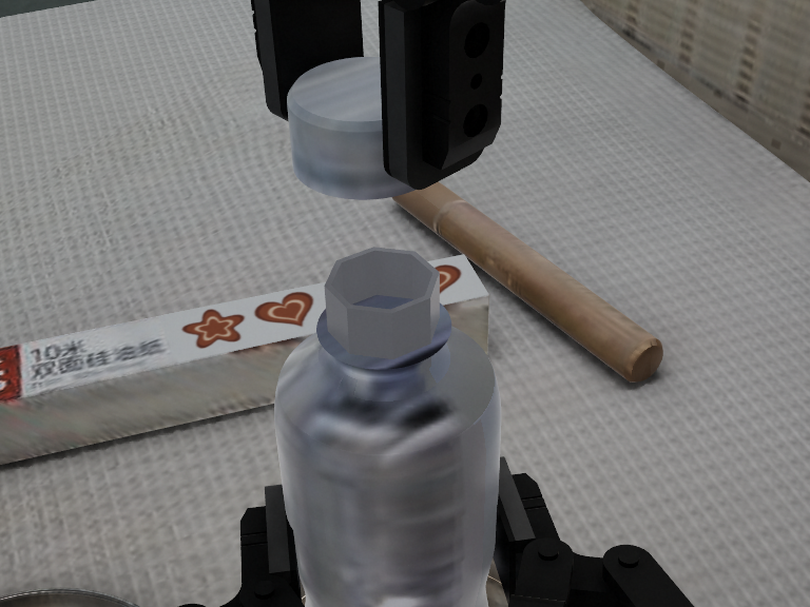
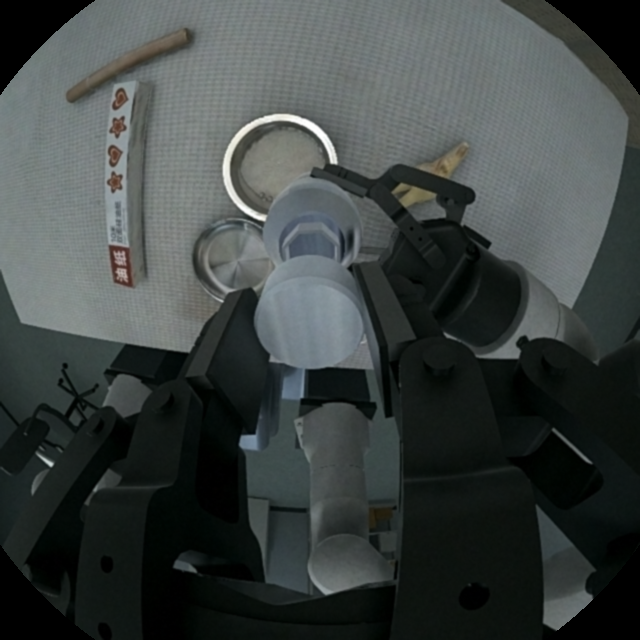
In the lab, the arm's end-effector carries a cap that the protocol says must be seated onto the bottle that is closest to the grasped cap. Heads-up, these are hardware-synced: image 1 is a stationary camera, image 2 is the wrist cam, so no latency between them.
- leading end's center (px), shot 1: x=368, y=160
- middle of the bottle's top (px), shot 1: x=382, y=278
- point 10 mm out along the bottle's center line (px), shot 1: x=380, y=242
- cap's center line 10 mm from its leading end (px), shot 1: x=366, y=117
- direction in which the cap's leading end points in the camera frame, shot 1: [0.02, 0.81, 0.59]
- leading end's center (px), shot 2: x=311, y=300
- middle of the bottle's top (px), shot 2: x=311, y=257
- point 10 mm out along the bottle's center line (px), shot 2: x=311, y=267
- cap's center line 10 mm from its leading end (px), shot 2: x=310, y=317
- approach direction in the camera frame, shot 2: [-0.02, -0.57, 0.82]
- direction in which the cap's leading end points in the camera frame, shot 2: [0.00, -0.56, 0.83]
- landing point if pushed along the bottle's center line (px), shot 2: x=311, y=262
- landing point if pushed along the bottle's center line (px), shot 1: x=373, y=282
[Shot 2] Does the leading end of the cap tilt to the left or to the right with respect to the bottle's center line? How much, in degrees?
1° right
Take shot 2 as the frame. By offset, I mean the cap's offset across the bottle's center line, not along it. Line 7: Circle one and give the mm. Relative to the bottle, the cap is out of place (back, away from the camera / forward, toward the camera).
Back, away from the camera, 2 mm
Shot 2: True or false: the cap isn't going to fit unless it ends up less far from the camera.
True
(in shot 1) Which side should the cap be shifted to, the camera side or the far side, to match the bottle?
The far side, 1 mm.
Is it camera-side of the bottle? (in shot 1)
Yes.
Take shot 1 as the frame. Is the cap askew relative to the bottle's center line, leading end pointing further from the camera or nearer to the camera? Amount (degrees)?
1° nearer
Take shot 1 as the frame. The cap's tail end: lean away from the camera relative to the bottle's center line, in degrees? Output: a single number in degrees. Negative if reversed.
1
